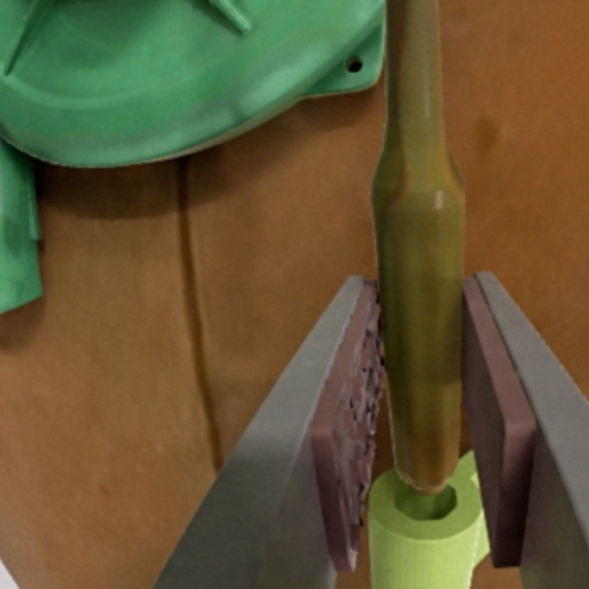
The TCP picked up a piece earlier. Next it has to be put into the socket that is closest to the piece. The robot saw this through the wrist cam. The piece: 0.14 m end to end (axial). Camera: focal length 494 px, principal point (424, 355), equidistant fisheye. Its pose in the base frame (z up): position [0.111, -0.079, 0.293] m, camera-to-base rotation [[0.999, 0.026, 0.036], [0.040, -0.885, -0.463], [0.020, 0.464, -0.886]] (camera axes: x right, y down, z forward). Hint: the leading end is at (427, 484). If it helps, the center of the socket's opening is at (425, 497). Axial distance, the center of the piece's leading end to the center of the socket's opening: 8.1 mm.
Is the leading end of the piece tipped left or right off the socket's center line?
right
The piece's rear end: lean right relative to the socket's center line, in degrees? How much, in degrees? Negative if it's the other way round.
-4
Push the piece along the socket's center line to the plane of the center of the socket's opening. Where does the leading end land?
(425, 508)
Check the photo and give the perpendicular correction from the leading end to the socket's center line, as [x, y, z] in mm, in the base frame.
[0.0, 0.0, -3.7]
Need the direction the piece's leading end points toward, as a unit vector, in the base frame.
[0.07, -0.99, -0.08]
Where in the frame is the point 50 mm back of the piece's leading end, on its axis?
(420, 292)
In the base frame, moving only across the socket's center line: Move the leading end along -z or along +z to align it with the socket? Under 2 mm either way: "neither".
-z
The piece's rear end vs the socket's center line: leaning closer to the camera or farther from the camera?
closer
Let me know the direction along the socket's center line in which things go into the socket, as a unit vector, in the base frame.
[0.00, -1.00, 0.00]
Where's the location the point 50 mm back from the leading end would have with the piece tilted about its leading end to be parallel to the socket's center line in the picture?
(438, 284)
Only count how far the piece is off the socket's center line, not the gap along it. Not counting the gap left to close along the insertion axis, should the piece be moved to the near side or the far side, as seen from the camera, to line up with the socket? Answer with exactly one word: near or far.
far
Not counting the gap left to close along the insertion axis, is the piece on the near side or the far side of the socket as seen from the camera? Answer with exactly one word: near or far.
near
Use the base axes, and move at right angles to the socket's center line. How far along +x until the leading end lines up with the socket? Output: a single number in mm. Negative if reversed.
0.0
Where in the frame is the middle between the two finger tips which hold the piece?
(421, 325)
